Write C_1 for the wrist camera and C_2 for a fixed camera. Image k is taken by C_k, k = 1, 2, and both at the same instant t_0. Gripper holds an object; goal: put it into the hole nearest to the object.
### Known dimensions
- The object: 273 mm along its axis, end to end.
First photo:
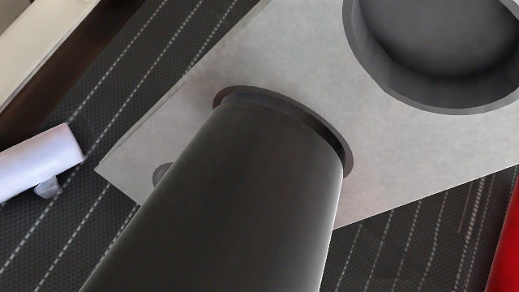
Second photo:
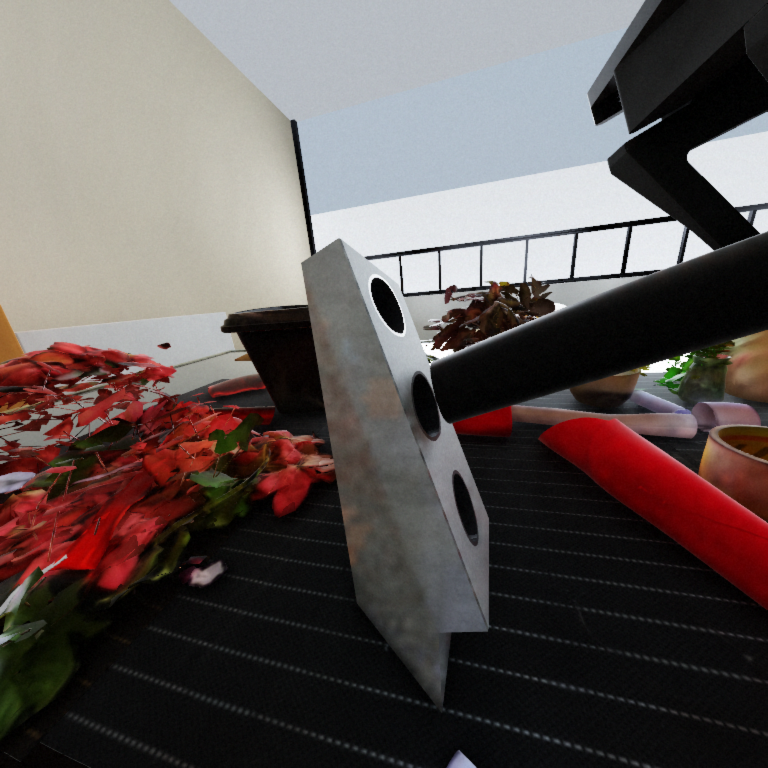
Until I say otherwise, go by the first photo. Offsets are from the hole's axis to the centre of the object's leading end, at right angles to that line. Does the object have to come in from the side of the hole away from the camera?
No

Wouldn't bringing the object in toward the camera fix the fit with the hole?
No

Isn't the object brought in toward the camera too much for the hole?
Yes
